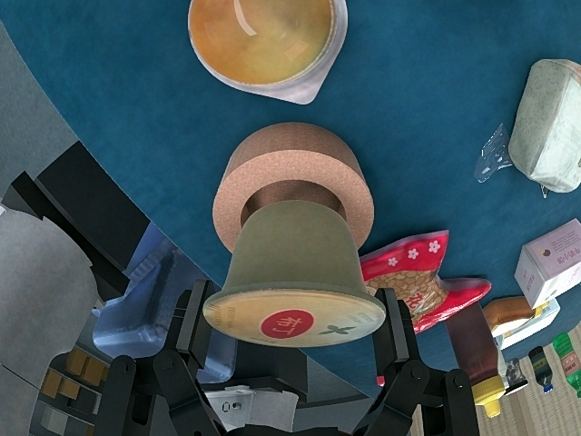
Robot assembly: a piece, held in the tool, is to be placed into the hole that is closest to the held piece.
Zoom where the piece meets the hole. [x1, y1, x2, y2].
[170, 100, 470, 400]
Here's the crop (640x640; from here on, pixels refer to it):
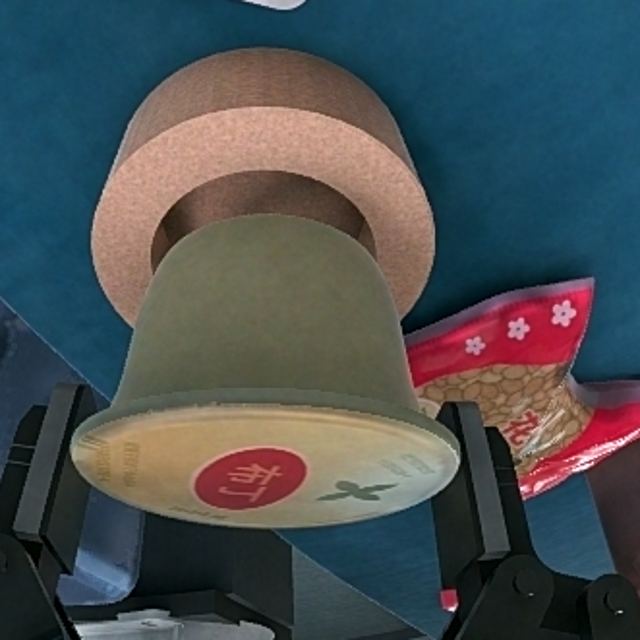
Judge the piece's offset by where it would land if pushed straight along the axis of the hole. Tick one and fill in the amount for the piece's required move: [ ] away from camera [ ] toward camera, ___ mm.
Away from camera, 10.6 mm
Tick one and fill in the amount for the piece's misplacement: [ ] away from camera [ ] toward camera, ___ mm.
Toward camera, 10.6 mm
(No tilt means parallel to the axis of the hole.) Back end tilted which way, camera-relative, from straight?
Away from the camera.
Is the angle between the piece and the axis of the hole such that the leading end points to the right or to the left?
Right
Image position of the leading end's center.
(269, 285)
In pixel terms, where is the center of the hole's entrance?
(263, 266)
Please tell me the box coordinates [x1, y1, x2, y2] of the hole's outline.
[151, 169, 375, 342]
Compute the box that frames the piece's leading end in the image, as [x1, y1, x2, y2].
[159, 209, 378, 342]
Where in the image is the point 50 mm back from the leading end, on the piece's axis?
(264, 485)
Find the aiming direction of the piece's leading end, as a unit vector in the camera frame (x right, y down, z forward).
[0.03, -0.77, 0.64]
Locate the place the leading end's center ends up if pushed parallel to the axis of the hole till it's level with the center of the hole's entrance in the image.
(268, 237)
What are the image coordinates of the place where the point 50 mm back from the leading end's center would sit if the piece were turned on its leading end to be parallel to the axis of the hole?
(272, 467)
